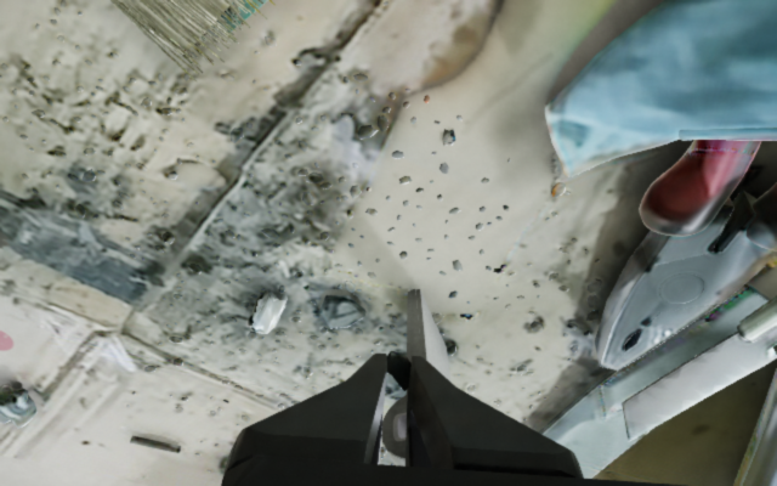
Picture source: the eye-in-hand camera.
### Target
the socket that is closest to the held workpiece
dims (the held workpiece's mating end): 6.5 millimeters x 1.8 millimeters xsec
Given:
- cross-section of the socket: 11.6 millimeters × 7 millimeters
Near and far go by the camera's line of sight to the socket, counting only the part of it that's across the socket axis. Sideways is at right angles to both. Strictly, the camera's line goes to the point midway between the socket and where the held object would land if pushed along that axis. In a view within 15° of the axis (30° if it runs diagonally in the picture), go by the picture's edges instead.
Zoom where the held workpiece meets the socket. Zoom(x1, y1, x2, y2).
zoom(380, 330, 510, 460)
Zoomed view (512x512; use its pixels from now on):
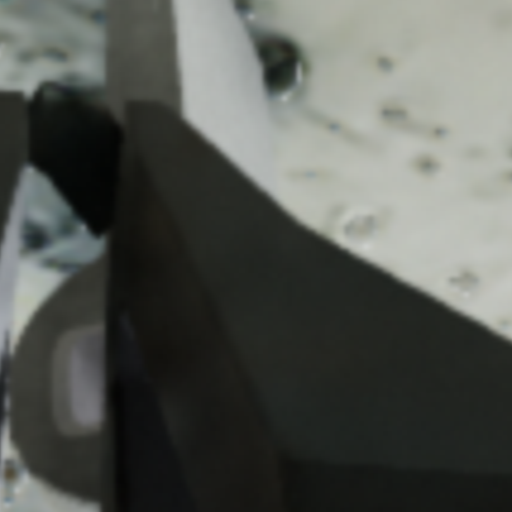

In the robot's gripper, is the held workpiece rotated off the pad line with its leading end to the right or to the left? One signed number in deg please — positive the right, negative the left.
25

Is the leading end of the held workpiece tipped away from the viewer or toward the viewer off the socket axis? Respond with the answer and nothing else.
Toward

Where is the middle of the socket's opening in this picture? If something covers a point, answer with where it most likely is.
(153, 365)

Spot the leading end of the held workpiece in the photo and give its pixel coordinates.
(111, 229)

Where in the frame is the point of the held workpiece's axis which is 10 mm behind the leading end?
(54, 116)

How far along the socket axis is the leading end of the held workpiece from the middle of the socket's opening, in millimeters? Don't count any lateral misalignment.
13.8 mm

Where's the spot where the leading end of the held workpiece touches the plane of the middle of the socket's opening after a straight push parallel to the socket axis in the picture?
(176, 352)

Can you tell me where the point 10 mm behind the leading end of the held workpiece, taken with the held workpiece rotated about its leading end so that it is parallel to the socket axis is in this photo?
(60, 132)
